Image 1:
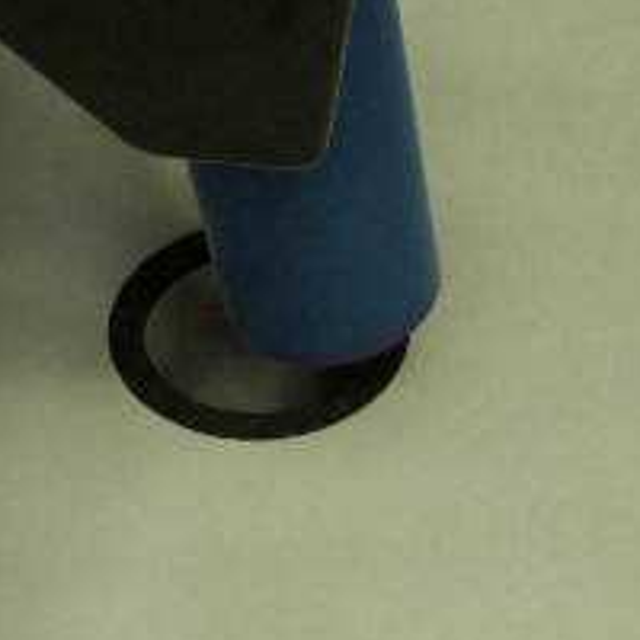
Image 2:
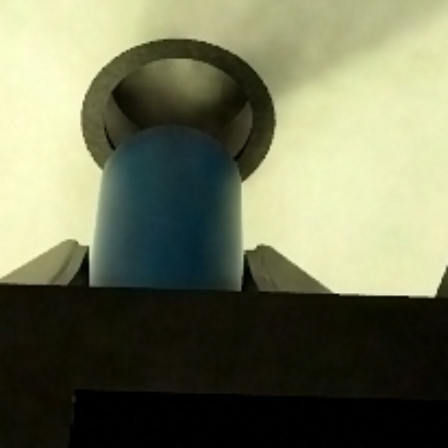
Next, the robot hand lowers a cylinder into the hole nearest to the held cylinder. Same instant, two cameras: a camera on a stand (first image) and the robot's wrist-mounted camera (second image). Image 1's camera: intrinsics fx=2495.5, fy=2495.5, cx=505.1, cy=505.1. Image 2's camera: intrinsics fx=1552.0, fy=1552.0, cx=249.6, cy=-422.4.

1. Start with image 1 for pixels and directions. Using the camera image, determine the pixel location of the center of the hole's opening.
(259, 325)
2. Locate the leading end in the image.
(333, 289)
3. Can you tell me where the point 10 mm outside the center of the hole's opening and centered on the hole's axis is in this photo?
(253, 229)
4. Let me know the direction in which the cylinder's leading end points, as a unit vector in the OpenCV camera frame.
[0.10, 0.63, 0.77]
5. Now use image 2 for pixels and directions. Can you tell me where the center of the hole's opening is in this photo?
(178, 122)
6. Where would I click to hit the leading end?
(170, 187)
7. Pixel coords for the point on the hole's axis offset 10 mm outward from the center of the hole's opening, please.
(174, 181)
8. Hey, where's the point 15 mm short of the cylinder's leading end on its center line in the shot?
(166, 269)
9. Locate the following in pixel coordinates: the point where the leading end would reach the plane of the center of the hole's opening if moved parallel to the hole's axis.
(172, 162)
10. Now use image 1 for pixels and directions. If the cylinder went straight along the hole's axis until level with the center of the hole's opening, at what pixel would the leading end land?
(334, 329)
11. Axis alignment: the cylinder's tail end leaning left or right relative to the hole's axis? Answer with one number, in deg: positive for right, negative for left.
-7.7
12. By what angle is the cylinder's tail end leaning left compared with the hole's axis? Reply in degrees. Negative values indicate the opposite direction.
+7.7
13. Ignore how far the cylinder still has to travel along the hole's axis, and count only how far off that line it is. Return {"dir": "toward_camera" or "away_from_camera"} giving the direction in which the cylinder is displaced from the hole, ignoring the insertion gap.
{"dir": "toward_camera"}
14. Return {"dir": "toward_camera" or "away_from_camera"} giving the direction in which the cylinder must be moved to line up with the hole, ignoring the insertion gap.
{"dir": "away_from_camera"}
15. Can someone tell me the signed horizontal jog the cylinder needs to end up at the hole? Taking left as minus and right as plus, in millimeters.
-5.5 mm
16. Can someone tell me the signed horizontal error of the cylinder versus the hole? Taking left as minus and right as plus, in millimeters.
+5.5 mm
